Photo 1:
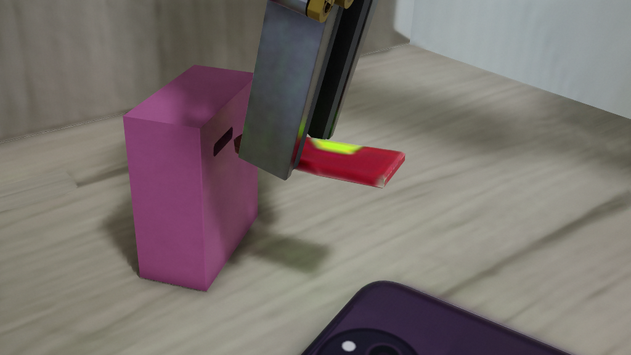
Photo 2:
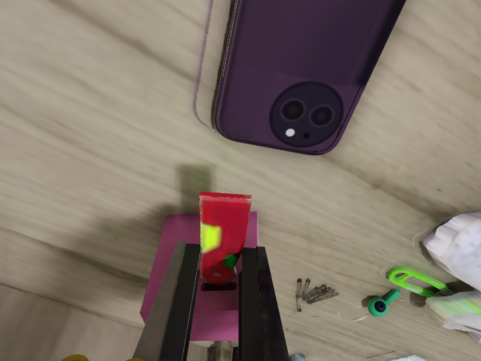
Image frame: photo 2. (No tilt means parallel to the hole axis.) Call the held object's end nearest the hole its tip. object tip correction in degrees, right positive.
8.7
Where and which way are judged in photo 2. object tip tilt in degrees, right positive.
-8.7
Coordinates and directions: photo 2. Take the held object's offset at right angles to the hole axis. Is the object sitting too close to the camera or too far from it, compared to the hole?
Too close
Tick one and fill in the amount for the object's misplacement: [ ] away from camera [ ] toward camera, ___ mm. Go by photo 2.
Toward camera, 2 mm
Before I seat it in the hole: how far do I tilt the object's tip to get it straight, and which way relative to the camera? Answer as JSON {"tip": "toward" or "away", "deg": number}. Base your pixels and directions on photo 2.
{"tip": "toward", "deg": 6.2}
